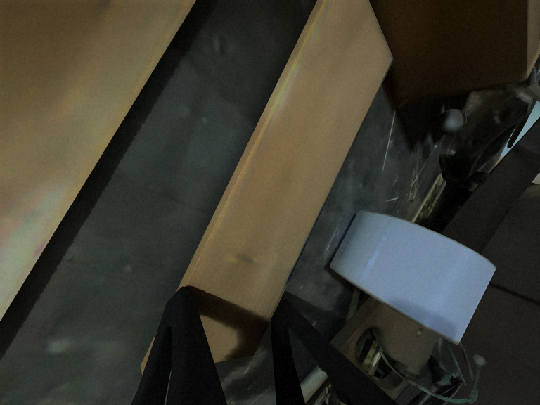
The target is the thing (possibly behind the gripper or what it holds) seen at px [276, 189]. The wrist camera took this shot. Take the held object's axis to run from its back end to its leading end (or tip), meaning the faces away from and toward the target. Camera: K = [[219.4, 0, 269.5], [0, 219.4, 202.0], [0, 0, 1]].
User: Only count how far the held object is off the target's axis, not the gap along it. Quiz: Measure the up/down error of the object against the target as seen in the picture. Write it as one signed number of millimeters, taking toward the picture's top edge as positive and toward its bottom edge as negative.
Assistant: +3.9 mm

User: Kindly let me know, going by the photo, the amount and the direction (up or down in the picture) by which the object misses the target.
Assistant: Up, 3.9 mm

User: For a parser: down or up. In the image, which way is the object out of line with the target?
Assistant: up
